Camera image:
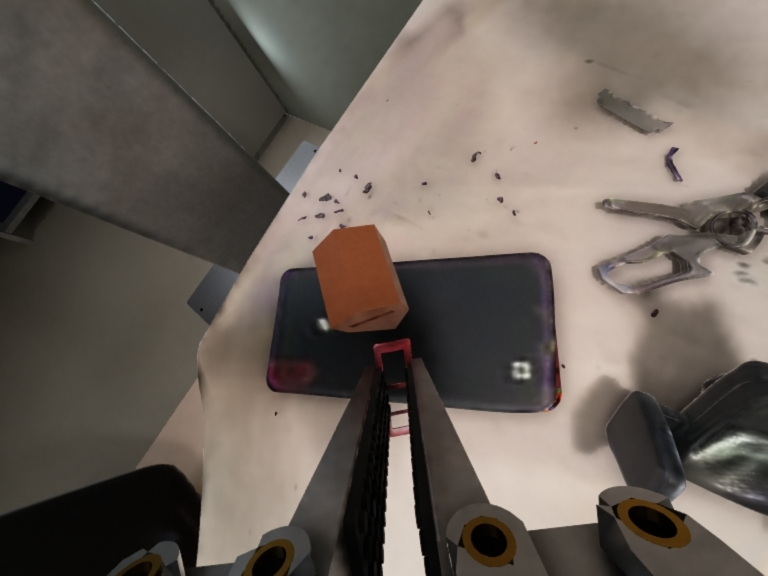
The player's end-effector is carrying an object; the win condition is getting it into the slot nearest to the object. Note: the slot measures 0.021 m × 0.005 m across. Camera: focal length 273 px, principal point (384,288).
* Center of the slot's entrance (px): (371,319)
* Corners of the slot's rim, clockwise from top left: (348,326), (392,309), (395,311), (352,327)
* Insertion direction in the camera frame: [-0.29, -0.90, 0.32]
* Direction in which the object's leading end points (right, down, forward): [-0.18, -0.98, 0.09]
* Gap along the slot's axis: 11 mm
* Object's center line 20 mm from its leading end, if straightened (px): (405,388)
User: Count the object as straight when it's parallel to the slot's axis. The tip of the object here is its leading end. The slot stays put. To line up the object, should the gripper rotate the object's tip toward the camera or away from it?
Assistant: Rotate the tip 14° away from the camera.
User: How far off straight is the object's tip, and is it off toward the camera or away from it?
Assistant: 14°, toward the camera
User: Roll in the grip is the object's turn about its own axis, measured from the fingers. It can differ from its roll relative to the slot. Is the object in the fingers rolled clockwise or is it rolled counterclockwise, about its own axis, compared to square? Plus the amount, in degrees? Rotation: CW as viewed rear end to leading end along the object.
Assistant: 3 deg counterclockwise
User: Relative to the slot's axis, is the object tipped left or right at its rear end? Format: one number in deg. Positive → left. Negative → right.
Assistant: +6
